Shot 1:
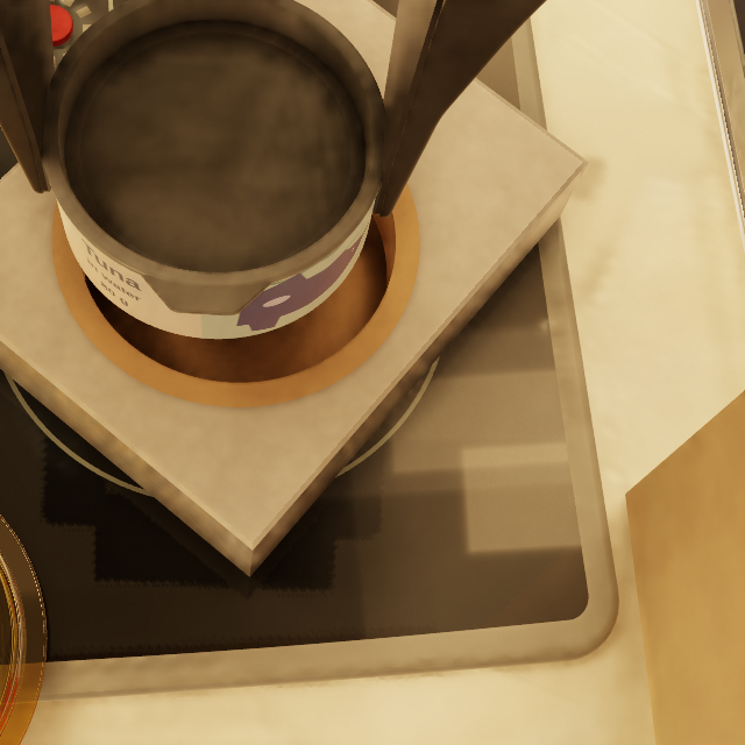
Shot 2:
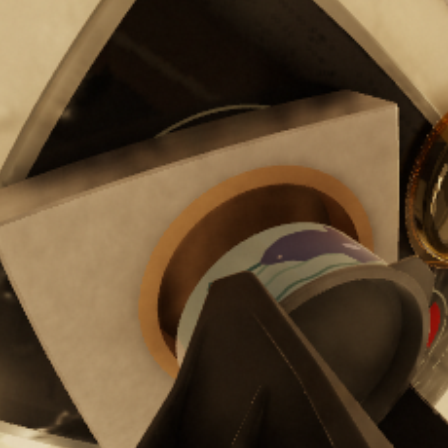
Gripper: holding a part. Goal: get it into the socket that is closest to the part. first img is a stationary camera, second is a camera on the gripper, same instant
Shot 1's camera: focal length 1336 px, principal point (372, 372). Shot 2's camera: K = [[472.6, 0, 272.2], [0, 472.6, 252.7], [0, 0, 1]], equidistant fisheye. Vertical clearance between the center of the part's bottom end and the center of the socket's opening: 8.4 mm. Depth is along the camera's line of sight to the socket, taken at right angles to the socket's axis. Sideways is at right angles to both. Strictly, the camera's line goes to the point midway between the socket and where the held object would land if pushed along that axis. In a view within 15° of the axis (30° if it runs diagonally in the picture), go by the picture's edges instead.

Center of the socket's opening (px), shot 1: (238, 233)
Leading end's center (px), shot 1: (218, 194)
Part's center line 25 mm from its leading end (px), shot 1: (217, 136)
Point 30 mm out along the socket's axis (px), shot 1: (240, 165)
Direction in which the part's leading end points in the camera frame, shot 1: [-0.10, 0.32, 0.94]
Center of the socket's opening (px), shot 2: (268, 292)
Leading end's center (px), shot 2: (281, 324)
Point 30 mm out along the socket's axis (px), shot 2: (320, 350)
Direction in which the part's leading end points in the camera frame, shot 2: [-0.47, -0.42, 0.78]
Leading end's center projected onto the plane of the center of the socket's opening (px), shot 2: (268, 310)
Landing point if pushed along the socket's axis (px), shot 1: (218, 213)

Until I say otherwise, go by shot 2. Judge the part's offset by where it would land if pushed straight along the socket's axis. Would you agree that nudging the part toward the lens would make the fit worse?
No

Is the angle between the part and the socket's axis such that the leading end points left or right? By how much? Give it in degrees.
Left, 1 degree

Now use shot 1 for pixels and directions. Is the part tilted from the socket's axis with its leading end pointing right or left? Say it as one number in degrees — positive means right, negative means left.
0
